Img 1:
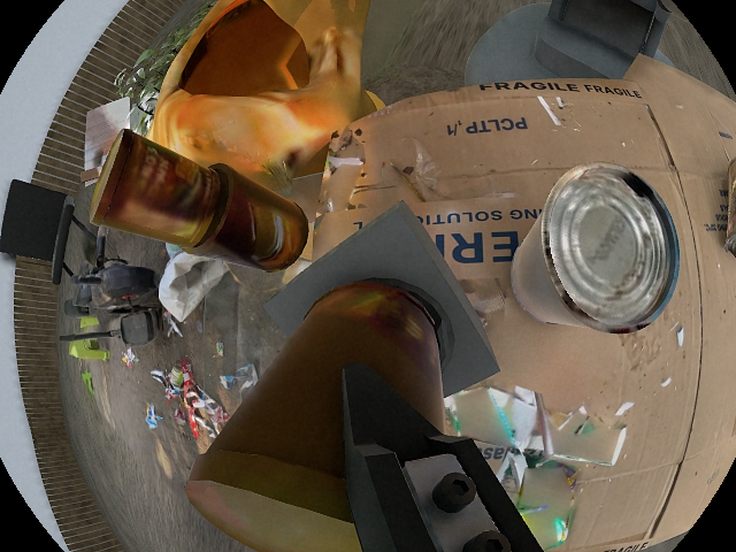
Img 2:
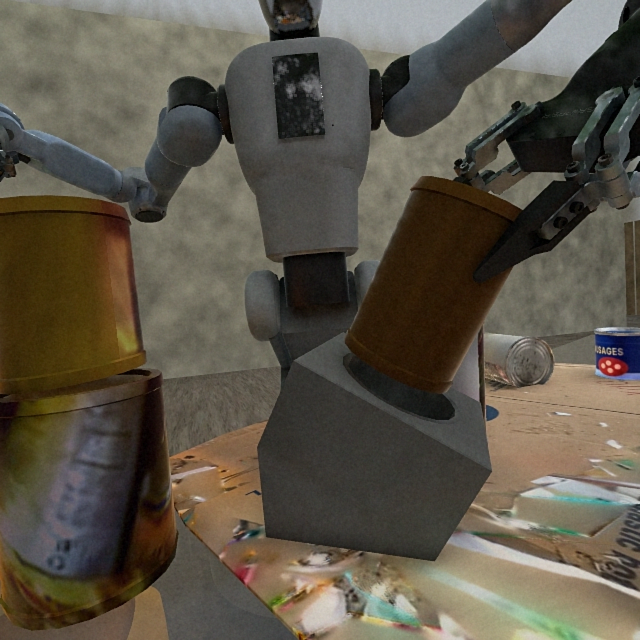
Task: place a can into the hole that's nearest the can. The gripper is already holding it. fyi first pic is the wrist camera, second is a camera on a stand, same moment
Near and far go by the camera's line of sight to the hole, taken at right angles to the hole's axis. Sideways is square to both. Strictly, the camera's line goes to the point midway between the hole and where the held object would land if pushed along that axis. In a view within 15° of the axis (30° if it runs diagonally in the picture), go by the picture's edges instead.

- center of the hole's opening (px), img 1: [383, 344]
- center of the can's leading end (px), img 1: [370, 342]
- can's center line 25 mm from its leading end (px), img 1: [362, 371]
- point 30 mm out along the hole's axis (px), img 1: [376, 377]
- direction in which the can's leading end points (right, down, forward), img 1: [0.15, -0.32, 0.94]
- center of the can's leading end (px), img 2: [394, 363]
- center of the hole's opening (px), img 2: [400, 384]
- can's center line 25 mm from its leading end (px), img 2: [412, 328]
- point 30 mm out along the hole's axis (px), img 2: [422, 343]
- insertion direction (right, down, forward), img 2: [-0.38, 0.89, 0.26]
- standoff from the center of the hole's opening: 11 mm
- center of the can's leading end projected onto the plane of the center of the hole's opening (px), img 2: [387, 377]
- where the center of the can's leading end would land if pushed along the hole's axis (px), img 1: [373, 332]
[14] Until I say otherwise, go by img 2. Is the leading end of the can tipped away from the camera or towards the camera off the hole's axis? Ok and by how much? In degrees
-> 1° towards
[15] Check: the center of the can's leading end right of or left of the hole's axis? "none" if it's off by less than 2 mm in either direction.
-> left
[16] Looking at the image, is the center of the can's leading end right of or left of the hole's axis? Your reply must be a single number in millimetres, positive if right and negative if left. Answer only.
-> -9
